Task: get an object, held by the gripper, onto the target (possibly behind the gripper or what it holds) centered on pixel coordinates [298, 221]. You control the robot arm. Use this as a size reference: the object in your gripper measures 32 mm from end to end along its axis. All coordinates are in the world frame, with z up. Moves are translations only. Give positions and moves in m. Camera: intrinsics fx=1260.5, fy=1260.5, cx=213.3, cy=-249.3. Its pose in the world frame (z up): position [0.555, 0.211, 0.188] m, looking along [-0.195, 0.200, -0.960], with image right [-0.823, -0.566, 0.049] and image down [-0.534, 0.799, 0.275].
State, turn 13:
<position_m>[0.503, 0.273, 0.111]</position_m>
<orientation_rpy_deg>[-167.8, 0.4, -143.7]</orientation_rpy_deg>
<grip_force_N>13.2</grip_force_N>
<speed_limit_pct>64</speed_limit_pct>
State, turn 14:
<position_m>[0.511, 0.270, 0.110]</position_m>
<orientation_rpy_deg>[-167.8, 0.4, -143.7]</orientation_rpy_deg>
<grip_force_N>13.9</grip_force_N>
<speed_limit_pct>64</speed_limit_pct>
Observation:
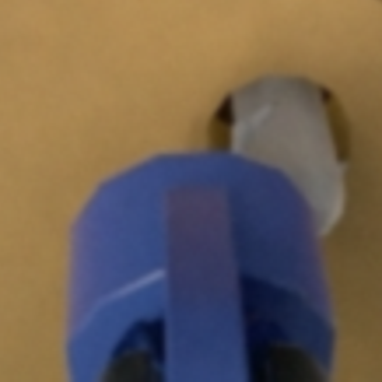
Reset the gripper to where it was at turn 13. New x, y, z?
[0.503, 0.273, 0.111]
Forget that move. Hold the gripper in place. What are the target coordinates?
[0.511, 0.270, 0.110]
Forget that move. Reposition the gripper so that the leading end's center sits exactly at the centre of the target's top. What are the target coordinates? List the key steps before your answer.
Now at [0.511, 0.270, 0.110]
Move by [-0.008, -0.005, -0.002]
x: 0.511 - 0.008 = 0.503
y: 0.270 - 0.005 = 0.265
z: 0.110 - 0.002 = 0.108
Final answer: [0.503, 0.265, 0.108]
